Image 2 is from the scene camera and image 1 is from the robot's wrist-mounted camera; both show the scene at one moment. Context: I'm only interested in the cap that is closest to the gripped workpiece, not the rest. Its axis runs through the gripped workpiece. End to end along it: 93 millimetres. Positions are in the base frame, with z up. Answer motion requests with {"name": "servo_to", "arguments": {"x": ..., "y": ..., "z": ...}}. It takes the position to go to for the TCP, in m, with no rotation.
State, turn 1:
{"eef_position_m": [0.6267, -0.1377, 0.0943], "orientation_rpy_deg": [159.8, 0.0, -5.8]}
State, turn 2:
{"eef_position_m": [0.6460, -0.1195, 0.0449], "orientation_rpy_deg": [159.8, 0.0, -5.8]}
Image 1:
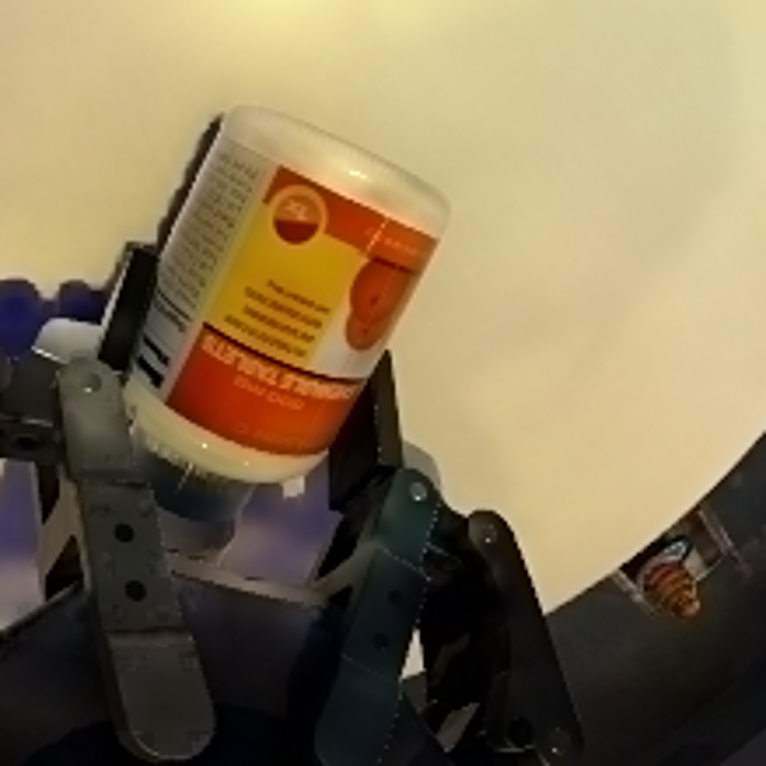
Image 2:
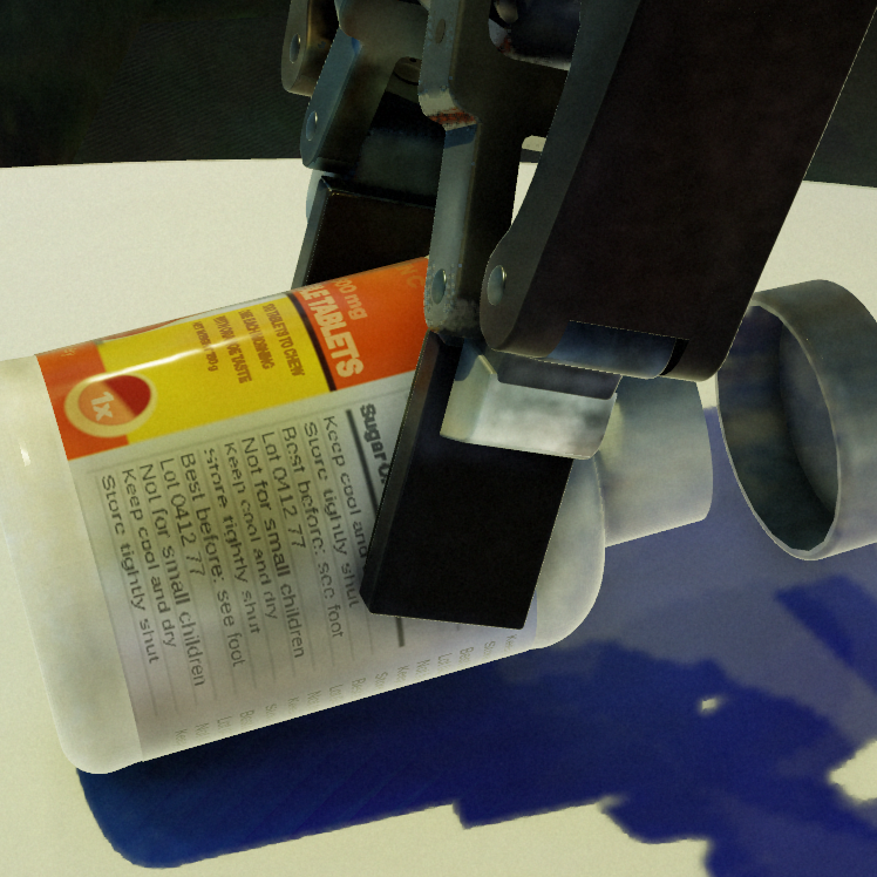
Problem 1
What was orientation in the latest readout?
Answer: [159.8, 0.0, -5.8]

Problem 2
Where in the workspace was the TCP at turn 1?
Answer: [0.6267, -0.1377, 0.0943]

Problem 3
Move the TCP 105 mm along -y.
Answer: {"name": "servo_to", "arguments": {"x": 0.6460, "y": -0.2245, "z": 0.0449}}
